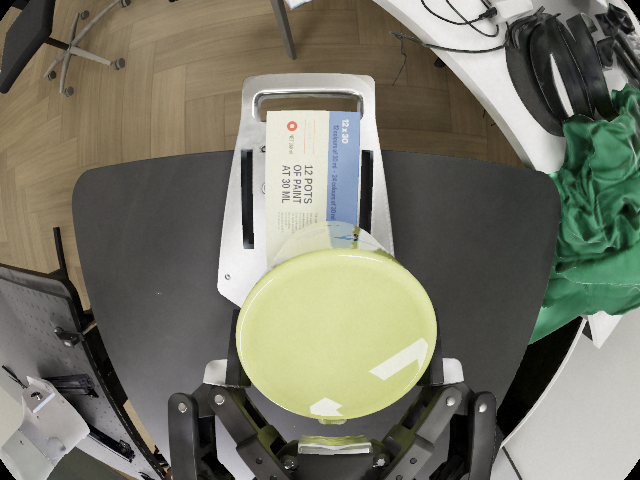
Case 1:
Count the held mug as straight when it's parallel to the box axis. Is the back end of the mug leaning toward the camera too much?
Yes
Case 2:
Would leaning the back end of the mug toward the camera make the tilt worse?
Yes
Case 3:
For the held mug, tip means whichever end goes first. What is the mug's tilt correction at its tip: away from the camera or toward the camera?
The tip needs 4° toward the camera.
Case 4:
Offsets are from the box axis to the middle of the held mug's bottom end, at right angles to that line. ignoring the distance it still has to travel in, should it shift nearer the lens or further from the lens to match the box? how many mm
nearer the lens, 22.3 mm
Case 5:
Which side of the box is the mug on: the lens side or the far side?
the far side
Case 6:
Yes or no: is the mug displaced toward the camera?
No
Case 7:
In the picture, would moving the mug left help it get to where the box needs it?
Yes
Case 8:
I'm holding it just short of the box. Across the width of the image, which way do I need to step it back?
To the left.
